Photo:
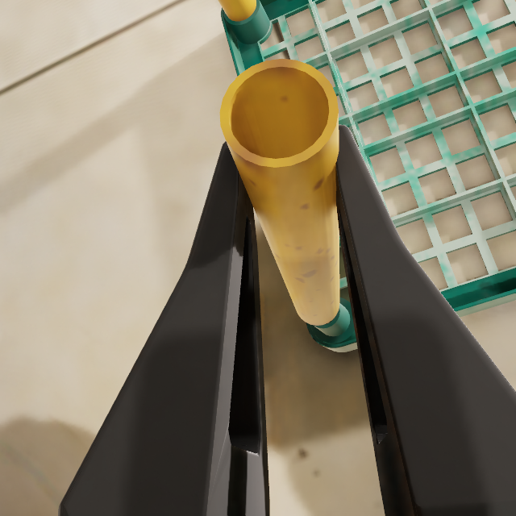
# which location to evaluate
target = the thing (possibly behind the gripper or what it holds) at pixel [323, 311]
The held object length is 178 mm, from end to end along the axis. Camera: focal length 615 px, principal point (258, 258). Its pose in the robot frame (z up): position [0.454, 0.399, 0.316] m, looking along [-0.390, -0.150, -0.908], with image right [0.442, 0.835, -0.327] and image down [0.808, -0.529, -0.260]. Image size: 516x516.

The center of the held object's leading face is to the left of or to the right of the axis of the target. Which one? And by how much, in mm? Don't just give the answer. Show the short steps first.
Leading end at (317, 303), target at (323, 311)
Gap along the axis ≈ 9.9 mm
Pushed straight on, it lands at (322, 307)
Its miss has a component of 0.5 px left
Scale that way ≈ 2.15 px/mm
Offset = 0.5 / 2.15 = 0.2 mm
Answer: 0.2 mm left

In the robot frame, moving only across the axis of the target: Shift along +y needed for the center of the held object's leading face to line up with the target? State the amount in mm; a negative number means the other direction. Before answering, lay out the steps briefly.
Move right ≈ 0.2 mm, along [0.47, 0.88, 0.00]
Move toward the bottom of the picture ≈ 1.8 mm, along [0.88, -0.47, 0.00]
y: 0.2 × 0.88 + 1.8 × -0.47 = -0.7 mm
Answer: -0.7

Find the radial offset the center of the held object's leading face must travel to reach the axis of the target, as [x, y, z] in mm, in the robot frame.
[1.7, -0.6, 0.0]

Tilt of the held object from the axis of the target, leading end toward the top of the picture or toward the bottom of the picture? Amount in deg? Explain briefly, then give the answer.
Leading end at (317, 303)
50 mm back along its center line: (312, 279)
If it were straight, that would be at (284, 277)
The difference has a component of 3.4 px toward the bottom of the picture
At about 2.65 px/mm, that's 3.4 / 2.65 = 1.3 mm
Its rear end leans asin(1.3 / 50) = 1° that way, so its leading end points toward the top of the picture
Answer: 1° up

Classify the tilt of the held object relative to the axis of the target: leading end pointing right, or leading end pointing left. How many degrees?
12° left

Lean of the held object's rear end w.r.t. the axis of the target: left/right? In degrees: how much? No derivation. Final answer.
12° right

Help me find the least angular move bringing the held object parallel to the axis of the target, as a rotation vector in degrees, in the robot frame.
[10, -7, 0]

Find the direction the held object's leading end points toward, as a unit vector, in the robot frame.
[-0.12, -0.17, -0.98]

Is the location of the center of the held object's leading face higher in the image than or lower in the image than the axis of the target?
higher

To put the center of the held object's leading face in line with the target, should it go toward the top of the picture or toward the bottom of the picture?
down

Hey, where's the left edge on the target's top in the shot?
(306, 312)

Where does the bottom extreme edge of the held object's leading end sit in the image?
(317, 325)
